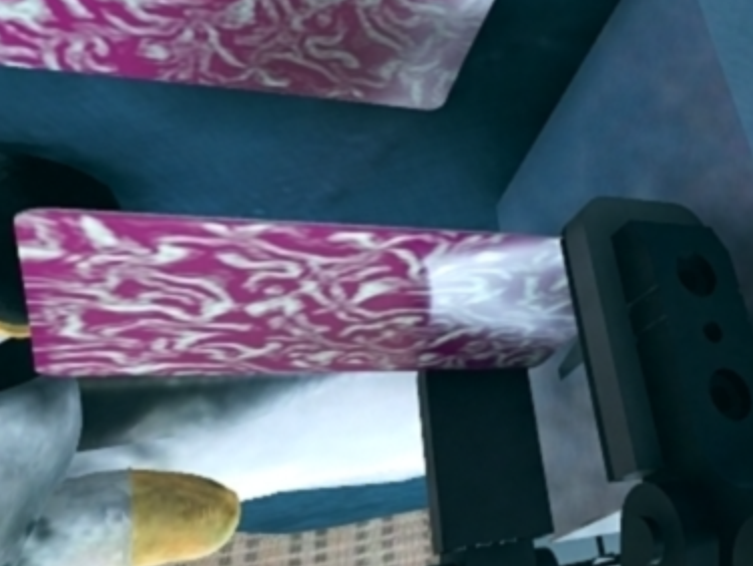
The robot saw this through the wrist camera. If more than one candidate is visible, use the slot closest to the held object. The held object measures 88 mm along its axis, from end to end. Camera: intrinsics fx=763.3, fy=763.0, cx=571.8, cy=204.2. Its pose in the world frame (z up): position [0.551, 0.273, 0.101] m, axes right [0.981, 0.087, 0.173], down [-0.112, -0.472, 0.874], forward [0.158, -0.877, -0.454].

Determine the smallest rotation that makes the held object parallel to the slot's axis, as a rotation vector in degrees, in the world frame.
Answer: [0, -1, 6]
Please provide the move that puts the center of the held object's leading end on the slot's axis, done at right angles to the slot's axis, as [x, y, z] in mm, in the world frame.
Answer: [0.0, 0.0, -0.1]
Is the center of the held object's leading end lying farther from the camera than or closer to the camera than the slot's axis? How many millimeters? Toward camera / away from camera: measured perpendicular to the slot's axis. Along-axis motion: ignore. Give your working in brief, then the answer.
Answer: Leading end at [603, 313], slot at [619, 312]
Gap along the axis ≈ 3.3 mm
Pushed straight in, it lands at [619, 312]
Its miss has a component of 0.2 px closer to the camera
Scale that way ≈ 2.54 px/mm
Offset = 0.2 / 2.54 = 0.1 mm
Final answer: 0.1 mm closer
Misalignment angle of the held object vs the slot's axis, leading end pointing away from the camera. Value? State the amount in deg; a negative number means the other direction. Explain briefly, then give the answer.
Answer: If it were straight, the held object would be seen about 63° from end-on
It's seen about 57° from end-on
Its tail end leans 63 - 57 = 6° closer to the camera, so its leading end points farther from the camera
Final answer: 6
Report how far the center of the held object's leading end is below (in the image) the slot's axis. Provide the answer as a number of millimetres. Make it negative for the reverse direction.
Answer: 0.1
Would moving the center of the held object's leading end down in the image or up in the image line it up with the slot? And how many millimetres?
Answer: 0.1 mm up
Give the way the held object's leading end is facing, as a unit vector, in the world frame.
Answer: [0.91, -0.41, -0.01]
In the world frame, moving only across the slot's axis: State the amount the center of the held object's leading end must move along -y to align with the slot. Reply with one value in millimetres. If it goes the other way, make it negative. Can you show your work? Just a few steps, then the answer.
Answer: Move down in the image ≈ -0.1 mm, along [-0.11, -0.34, 0.93]
Move farther from the camera ≈ 0.1 mm, along [-0.29, -0.89, -0.36]
y: -0.1 × -0.34 + 0.1 × -0.89 = -0.1 mm
Final answer: 0.1
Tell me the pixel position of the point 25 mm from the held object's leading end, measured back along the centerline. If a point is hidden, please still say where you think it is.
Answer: [479, 311]
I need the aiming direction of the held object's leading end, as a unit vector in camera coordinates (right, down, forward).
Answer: [0.86, 0.08, 0.51]
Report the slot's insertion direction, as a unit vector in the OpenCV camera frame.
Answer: [0.91, 0.04, 0.42]
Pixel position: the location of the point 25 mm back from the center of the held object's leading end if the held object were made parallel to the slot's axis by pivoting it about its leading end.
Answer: [474, 316]
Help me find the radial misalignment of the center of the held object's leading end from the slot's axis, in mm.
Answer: 0.1
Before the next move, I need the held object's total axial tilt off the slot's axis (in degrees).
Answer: 6
